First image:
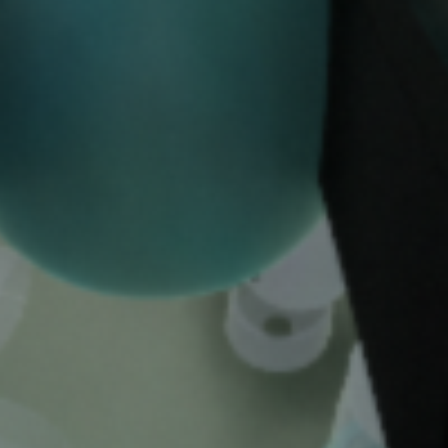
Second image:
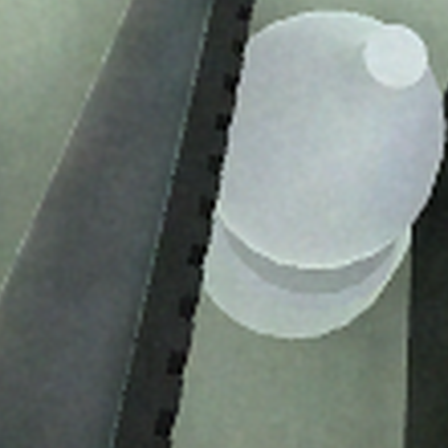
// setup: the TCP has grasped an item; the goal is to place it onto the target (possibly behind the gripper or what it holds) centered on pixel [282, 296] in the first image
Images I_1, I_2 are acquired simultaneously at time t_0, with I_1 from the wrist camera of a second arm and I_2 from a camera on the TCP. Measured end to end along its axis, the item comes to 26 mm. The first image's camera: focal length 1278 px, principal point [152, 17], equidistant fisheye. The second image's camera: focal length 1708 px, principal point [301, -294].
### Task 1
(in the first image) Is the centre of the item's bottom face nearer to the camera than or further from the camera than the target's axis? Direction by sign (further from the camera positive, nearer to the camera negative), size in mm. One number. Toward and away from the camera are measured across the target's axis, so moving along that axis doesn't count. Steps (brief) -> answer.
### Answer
The first image: bottom at [298, 266], target at [282, 296]
The second image: bottom at [310, 148], target at [311, 195]
Let g be the gap along the axis, d the offset away from the first image's camera, and s the offset to the right in the first image
s ≈ 2.1 mm
In the first image it looks 5.8 mm out along the axis: 0.55 g + 0.83 d - 0.01 s = 5.8
In the second image it looks 3.1 mm out along the axis: 0.31 g - 0.94 d - 0.1 s = 3.1
Solving: g = 10.6 mm, d = 0.0 mm
=> 0.0
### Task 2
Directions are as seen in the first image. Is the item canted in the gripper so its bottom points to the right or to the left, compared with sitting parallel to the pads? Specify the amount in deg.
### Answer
Hard to tell from this view: somewhere between 6 deg left and 29 deg right. I'd look again from closer, or from another side.
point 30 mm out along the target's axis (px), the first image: [296, 199]
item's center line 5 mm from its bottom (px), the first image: [299, 250]
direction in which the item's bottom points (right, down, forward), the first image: [0.07, 0.73, 0.68]
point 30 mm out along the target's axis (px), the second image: [383, 84]
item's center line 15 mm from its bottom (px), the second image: [357, 98]
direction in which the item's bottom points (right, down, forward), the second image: [-0.23, 0.47, 0.85]
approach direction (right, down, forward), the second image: [-0.17, 0.51, 0.84]
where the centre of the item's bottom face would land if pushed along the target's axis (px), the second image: [289, 183]
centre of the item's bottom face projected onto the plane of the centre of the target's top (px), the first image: [293, 298]
